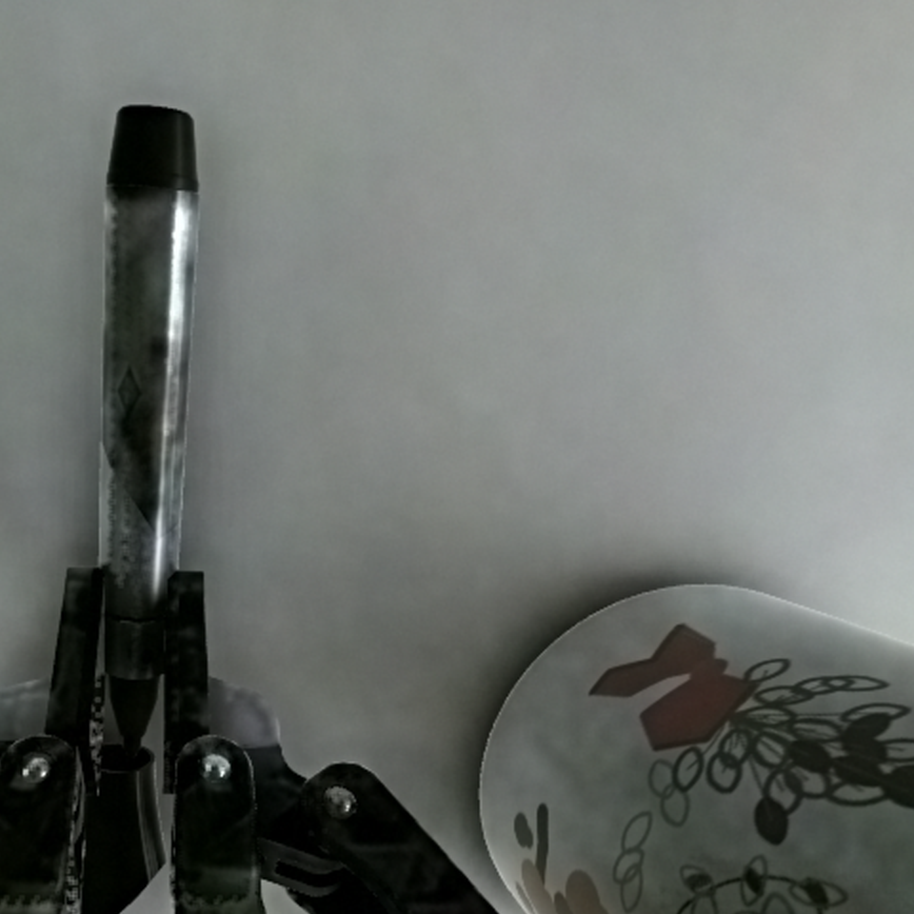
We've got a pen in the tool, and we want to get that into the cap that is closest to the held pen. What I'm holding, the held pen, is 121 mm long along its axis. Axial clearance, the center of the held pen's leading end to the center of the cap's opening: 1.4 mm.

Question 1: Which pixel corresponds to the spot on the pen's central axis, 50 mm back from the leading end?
[139, 539]
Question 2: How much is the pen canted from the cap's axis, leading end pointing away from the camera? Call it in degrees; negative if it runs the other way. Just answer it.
10.6
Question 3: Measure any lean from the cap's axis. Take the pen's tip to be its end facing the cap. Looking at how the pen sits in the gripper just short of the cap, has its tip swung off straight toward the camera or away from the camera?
Its tip has swung 10.6° away from the camera.
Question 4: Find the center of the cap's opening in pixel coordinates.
[119, 757]
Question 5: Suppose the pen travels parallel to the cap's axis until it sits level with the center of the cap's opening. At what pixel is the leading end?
[131, 762]
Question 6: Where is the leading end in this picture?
[131, 757]
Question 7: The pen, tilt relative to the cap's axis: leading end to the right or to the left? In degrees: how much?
Right, 0.7 deg
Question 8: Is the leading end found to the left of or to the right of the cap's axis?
Right
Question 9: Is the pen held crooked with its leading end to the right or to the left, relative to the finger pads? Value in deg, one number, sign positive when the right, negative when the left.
-1.3
